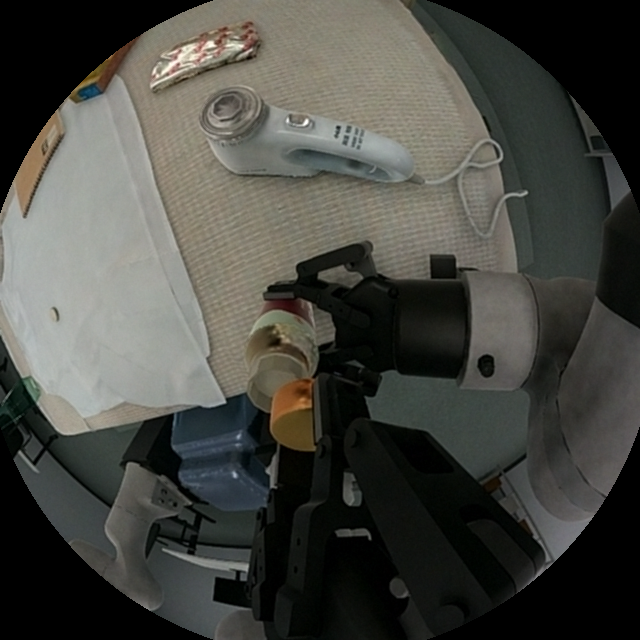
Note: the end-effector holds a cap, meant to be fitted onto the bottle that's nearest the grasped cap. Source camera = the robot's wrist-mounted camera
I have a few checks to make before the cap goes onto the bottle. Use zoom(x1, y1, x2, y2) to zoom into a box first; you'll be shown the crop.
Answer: zoom(170, 280, 410, 520)
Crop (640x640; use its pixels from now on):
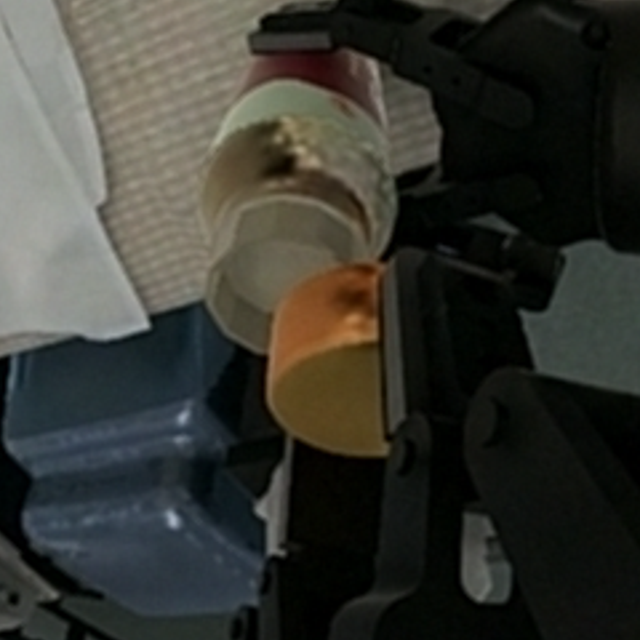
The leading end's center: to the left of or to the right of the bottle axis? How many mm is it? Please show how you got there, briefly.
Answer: Leading end at (372, 334), bottle at (285, 302)
Gap along the axis ≈ 7.6 mm
Pushed straight on, it lands at (371, 310)
Its miss has a component of 86.2 px right
Scale that way ≈ 4.69 px/mm
Offset = 86.2 / 4.69 = 18.4 mm
Answer: 18.4 mm right
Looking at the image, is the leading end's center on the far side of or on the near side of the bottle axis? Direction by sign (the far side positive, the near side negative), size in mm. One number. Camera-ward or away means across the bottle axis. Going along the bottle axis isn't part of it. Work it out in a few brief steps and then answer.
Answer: Leading end at (372, 334), bottle at (285, 302)
Gap along the axis ≈ 7.6 mm
Pushed straight on, it lands at (371, 310)
Its miss has a component of 4.5 px to the far side
Scale that way ≈ 3.51 px/mm
Offset = 4.5 / 3.51 = 1.3 mm
Answer: 1.3
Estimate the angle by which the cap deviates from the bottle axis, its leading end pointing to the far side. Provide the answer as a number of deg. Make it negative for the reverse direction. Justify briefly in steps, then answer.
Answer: Leading end at (372, 334)
10 mm back along its center line: (373, 371)
If it were straight, that would be at (374, 368)
The difference has a component of 3.2 px to the far side
At about 3.5 px/mm, that's 3.2 / 3.5 = 0.9 mm
Its tail end leans asin(0.9 / 10) = 5° that way, so its leading end points to the near side
Answer: -5
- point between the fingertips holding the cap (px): (385, 367)
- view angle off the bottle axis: 40°
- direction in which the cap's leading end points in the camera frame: [-0.06, -0.46, 0.89]
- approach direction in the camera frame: [-0.07, -0.37, 0.92]
